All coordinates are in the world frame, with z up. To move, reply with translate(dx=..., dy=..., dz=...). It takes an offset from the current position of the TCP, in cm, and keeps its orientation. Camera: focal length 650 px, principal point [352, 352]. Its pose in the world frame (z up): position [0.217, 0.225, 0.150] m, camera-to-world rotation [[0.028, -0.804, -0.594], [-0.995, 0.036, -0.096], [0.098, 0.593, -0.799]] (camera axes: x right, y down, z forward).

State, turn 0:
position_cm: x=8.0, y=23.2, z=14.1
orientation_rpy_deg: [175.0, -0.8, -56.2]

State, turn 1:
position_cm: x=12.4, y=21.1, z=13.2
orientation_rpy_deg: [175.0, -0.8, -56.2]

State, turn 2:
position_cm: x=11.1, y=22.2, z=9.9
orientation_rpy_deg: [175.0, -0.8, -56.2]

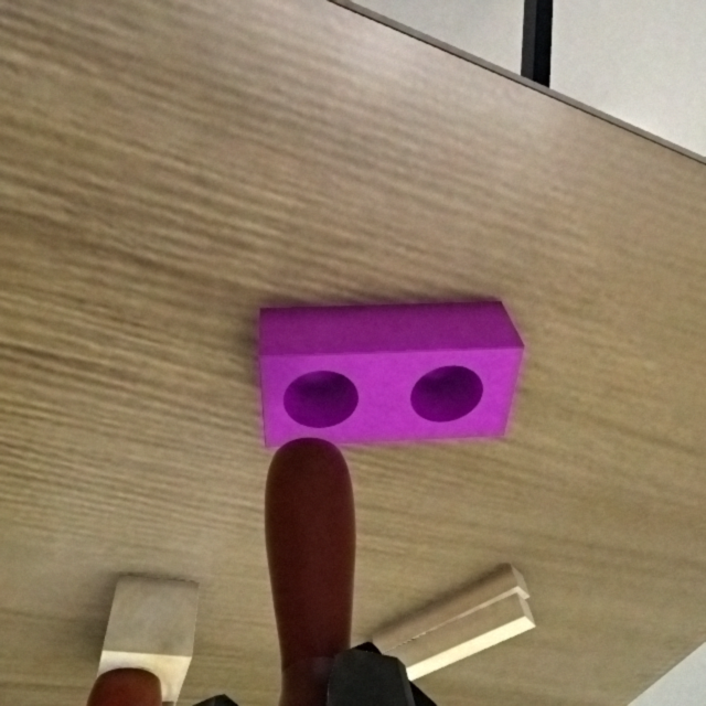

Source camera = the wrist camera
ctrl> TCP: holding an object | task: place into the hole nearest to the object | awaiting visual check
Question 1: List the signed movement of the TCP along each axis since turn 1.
x=-1.3, y=1.1, z=-3.3
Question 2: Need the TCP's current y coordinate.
22.2 cm
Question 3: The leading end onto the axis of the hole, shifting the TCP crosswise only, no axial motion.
translate(dx=-0.3, dy=-0.4, dz=0.0)
